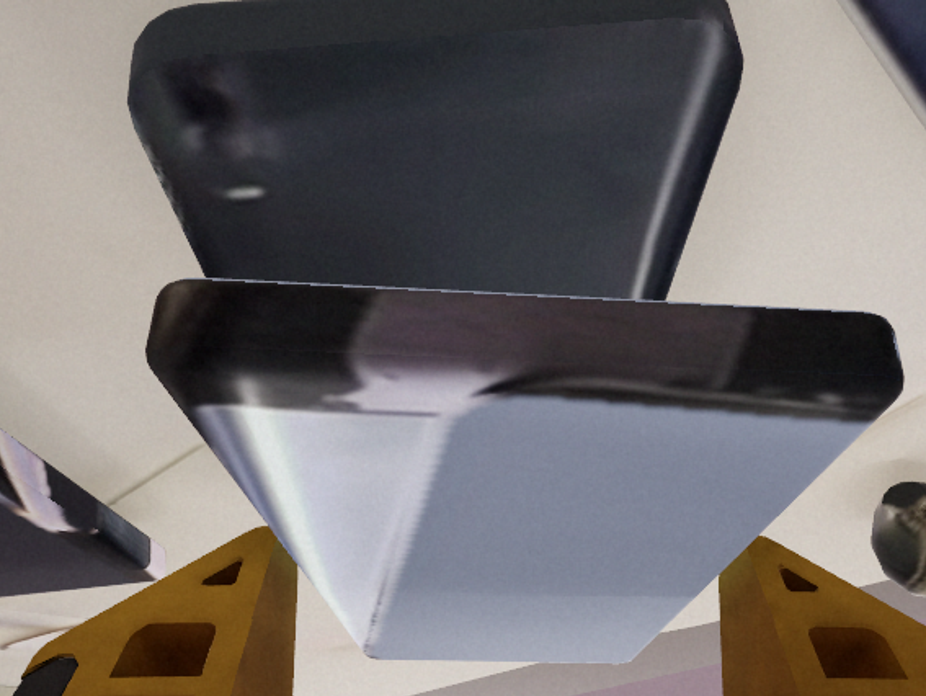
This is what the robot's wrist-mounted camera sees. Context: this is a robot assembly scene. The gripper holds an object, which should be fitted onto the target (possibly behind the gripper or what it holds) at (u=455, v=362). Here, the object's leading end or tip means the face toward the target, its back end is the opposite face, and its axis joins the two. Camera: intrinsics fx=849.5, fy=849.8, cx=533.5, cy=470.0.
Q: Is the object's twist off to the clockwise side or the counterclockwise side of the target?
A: clockwise
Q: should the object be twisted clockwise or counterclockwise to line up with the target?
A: counterclockwise
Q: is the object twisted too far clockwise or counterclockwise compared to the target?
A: clockwise
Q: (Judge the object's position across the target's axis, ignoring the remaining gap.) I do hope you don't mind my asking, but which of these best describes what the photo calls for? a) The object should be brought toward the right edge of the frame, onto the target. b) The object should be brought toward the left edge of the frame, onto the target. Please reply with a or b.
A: b
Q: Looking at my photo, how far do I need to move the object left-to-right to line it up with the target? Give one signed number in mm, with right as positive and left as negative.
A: -4.8 mm
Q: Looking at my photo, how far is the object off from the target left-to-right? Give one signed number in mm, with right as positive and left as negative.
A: +4.8 mm
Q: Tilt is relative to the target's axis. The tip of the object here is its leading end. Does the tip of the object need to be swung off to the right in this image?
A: No.
